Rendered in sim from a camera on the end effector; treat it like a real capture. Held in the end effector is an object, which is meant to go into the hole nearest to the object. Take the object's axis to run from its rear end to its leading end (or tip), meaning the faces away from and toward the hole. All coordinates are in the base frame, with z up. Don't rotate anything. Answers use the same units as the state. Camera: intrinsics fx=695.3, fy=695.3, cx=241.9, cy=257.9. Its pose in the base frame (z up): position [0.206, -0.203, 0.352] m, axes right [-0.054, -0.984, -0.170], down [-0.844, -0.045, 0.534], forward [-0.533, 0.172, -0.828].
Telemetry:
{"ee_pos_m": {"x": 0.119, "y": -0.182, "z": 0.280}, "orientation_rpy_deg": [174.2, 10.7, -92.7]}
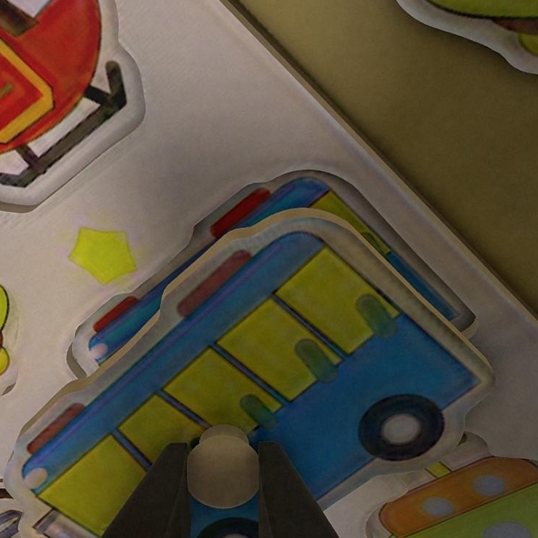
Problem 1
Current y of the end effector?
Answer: -0.182

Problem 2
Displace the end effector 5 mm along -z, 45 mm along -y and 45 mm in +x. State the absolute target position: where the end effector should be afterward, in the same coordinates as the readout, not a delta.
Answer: {"x": 0.164, "y": -0.227, "z": 0.275}
